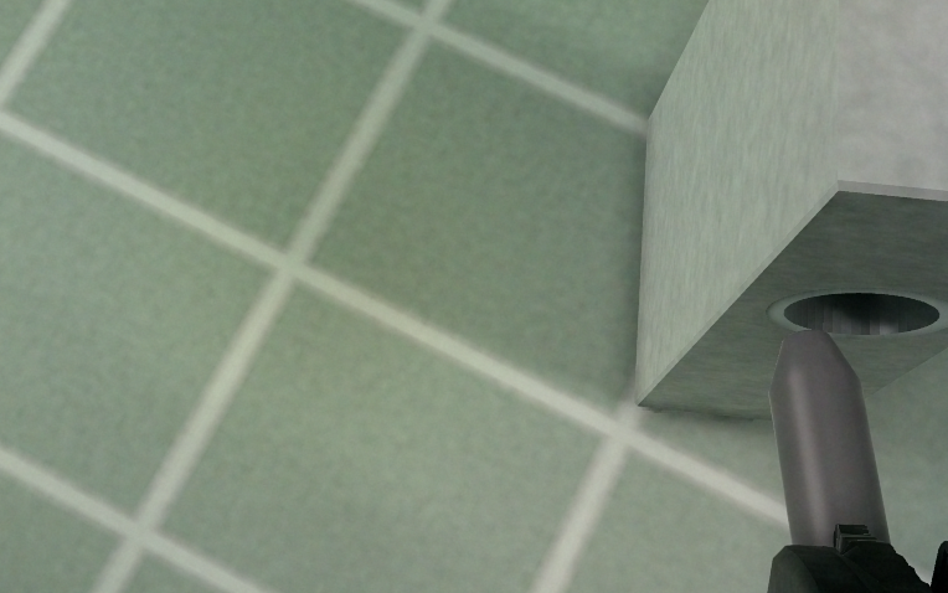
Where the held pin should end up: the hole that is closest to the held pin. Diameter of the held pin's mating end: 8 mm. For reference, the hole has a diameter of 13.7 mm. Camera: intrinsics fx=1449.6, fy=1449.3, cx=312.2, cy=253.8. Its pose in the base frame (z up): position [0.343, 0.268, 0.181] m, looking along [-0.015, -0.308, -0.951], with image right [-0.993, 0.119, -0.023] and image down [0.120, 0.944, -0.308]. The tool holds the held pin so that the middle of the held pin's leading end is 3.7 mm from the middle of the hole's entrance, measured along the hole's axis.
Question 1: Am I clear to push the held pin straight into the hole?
No. Swing the held pin's tail end 9° left and 5° away from the camera, pivoting on its leading end. Shift the held pin 4.8 mm right and 5.0 mm away from the camera. Then slide it straight in.
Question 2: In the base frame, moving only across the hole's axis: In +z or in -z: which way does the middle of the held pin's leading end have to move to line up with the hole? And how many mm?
3.3 mm -z
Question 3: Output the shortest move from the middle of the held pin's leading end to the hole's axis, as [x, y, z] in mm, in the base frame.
[-5.9, 1.4, -3.3]
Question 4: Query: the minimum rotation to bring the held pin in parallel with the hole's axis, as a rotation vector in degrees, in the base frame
[-7, 2, -7]
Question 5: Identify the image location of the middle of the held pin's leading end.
[805, 336]
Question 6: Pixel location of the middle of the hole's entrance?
[860, 314]
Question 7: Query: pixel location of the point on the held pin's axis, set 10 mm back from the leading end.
[823, 441]
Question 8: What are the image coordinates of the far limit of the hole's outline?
[859, 334]
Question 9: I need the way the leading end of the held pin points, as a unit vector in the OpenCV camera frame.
[-0.01, -0.90, 0.43]
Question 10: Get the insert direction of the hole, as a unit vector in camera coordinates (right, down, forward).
[0.11, -0.95, 0.30]
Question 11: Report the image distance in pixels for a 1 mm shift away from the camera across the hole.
3.1
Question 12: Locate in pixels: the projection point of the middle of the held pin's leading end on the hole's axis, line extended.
[860, 352]
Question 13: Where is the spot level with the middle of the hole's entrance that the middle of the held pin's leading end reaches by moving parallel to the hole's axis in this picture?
[806, 298]
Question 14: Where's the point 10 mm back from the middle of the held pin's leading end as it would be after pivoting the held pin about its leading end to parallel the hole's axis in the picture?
[804, 444]
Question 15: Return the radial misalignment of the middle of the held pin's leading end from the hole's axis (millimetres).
6.9
